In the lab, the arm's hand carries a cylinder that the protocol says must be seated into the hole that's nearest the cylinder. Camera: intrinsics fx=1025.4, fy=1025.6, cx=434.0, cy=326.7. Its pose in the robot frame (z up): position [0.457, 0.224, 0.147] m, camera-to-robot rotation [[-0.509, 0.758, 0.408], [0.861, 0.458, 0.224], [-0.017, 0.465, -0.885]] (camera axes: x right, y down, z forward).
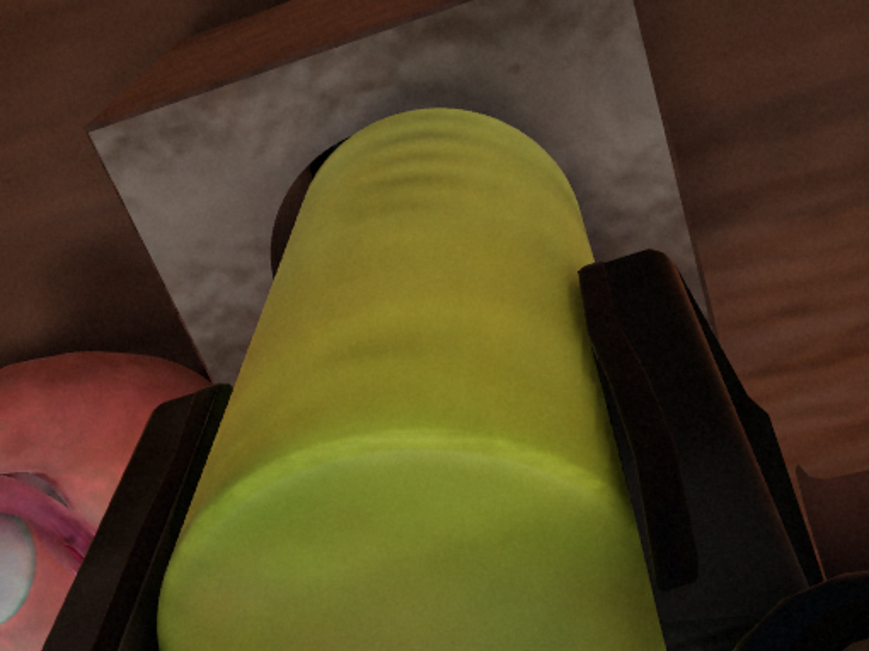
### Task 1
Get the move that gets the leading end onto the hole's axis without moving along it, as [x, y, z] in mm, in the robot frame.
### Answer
[5.1, -0.3, 0.0]
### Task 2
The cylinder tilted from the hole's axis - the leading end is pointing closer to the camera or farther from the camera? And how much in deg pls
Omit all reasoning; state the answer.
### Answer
Closer, 0.2°
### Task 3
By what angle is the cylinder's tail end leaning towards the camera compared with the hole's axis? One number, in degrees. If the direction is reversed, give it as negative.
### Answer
-0.2
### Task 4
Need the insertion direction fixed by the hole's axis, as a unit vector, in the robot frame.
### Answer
[0.00, 0.00, -1.00]
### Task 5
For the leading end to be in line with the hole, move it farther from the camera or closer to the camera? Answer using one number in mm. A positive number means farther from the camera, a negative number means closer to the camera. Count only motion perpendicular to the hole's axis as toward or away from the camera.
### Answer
4
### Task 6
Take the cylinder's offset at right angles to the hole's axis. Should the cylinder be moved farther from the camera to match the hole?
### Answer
Yes
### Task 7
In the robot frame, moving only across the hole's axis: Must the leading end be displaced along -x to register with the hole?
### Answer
No
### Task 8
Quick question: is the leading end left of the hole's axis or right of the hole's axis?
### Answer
Right
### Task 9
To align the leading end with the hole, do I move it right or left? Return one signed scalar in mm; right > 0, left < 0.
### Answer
-3
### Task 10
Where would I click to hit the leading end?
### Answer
[440, 245]
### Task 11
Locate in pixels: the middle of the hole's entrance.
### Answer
[414, 264]
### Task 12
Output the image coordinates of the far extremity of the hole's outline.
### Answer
[408, 387]
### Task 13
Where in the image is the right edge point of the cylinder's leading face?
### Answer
[581, 254]
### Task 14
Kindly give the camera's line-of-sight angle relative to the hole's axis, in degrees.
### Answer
24.3°
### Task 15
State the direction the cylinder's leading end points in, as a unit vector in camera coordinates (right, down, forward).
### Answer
[0.02, -0.47, 0.88]
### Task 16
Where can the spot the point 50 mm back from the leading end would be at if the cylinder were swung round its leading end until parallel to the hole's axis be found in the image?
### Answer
[430, 564]
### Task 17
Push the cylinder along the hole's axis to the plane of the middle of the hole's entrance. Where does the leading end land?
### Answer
[440, 229]
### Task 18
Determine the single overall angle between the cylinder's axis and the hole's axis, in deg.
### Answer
0.2°
